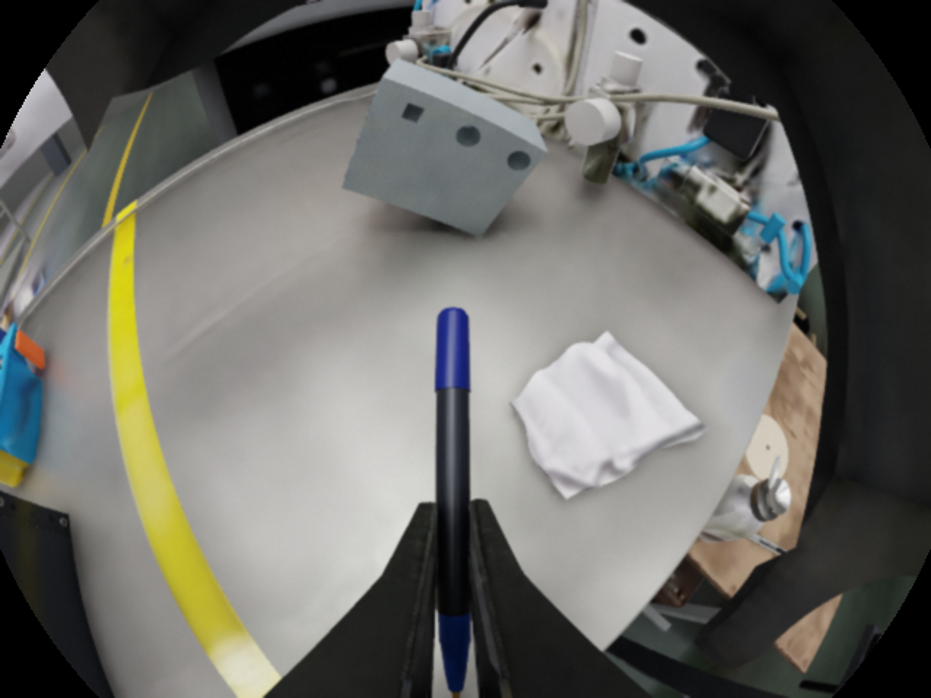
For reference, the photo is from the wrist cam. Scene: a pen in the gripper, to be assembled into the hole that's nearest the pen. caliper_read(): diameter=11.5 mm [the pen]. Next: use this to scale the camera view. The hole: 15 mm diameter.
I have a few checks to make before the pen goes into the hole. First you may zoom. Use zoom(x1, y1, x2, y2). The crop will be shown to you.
zoom(180, 0, 670, 490)
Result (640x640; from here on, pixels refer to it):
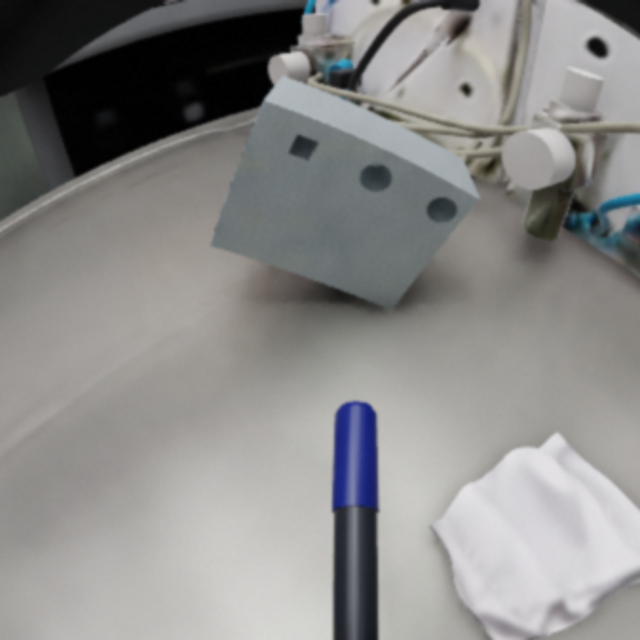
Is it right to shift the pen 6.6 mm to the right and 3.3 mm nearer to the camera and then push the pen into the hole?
Not yet. Tilt the pen's back end 9° nearer to the camera, pivoting on its leading end. Then make that move, and guide it straight in.
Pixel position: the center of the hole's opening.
(375, 178)
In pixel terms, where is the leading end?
(355, 409)
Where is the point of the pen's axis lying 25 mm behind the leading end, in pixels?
(355, 500)
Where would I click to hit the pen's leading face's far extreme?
(356, 418)
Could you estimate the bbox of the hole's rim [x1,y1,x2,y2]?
[359, 164, 392, 191]
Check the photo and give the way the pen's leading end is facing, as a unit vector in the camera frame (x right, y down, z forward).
[-0.01, -0.93, 0.37]
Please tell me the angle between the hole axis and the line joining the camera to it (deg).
25
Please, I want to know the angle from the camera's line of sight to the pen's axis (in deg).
63
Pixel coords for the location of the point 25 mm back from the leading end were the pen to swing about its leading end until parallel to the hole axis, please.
(354, 494)
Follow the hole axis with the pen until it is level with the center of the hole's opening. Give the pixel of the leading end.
(361, 183)
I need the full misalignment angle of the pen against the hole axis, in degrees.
9
